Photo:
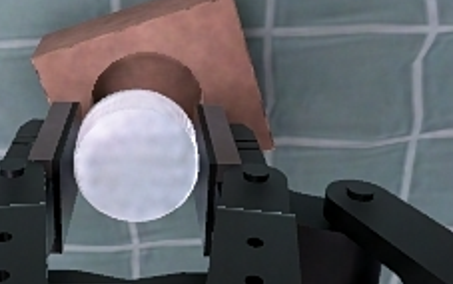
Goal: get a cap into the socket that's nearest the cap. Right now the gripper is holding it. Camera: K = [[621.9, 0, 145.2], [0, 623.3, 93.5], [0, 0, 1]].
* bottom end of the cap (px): [136, 144]
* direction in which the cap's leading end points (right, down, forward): [0.00, -0.34, 0.94]
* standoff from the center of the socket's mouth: 21.0 mm
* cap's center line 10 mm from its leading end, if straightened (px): [136, 163]
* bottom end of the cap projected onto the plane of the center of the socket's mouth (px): [137, 112]

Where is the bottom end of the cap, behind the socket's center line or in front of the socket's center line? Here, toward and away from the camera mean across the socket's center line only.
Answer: behind

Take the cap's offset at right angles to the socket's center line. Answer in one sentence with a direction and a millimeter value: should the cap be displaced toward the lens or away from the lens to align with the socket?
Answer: It should be displaced 1.9 mm toward the lens.
